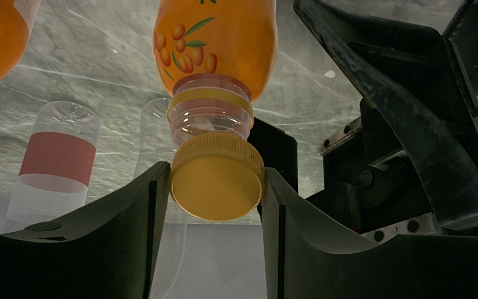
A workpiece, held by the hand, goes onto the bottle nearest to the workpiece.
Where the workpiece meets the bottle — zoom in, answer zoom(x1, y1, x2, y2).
zoom(130, 110, 290, 270)
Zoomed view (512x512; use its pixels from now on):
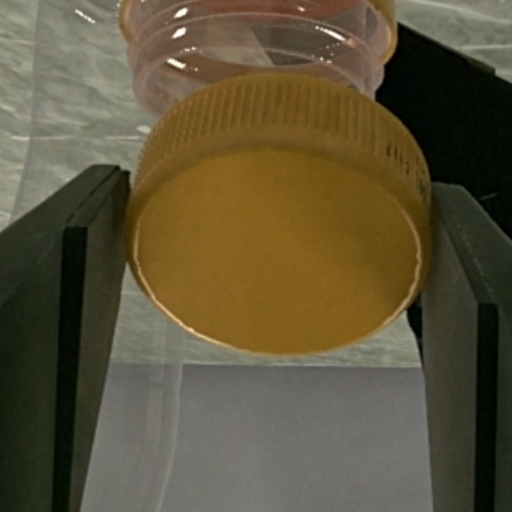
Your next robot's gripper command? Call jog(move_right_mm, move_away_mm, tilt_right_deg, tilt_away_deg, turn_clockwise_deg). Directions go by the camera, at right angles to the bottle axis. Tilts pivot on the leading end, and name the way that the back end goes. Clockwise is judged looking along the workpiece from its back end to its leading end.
jog(-5.0, 0.3, 2, 29, 0)
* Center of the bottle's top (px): (253, 101)
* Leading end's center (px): (283, 193)
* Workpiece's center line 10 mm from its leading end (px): (278, 243)
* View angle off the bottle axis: 65°
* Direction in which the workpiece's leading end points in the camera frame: [0.02, -0.61, 0.79]
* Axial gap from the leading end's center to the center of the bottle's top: 13.7 mm
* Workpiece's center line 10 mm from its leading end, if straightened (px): (279, 263)
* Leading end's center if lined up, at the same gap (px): (247, 191)
